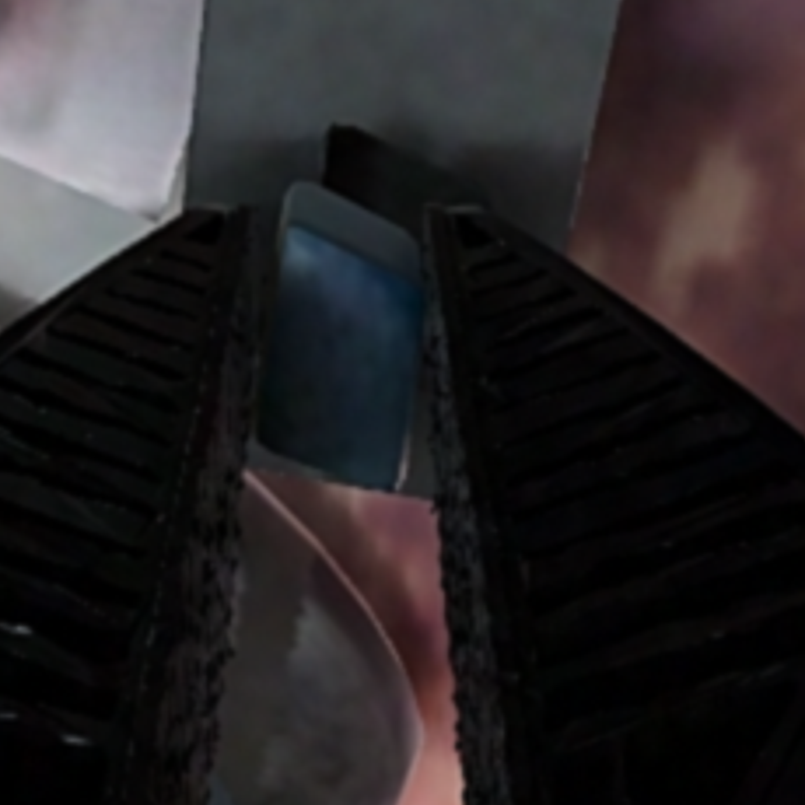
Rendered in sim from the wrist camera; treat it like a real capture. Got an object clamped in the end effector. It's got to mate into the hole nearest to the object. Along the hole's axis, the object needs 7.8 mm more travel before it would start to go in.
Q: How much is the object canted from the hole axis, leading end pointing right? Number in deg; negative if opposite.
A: -4
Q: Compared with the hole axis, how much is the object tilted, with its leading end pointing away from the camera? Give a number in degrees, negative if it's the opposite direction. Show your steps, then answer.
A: If it were straight, the object would be seen about 29° from end-on
It's seen about 17° from end-on
Its back end leans 29 - 17 = 12° towards the camera, so its leading end points away from the camera
Answer: 12
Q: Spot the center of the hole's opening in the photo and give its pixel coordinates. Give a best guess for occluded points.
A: (397, 265)
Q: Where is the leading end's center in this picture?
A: (344, 303)
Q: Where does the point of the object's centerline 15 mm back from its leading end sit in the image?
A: (342, 361)
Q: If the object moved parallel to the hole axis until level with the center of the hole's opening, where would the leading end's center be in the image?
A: (354, 261)
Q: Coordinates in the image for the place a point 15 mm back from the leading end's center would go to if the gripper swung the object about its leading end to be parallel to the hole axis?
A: (322, 394)
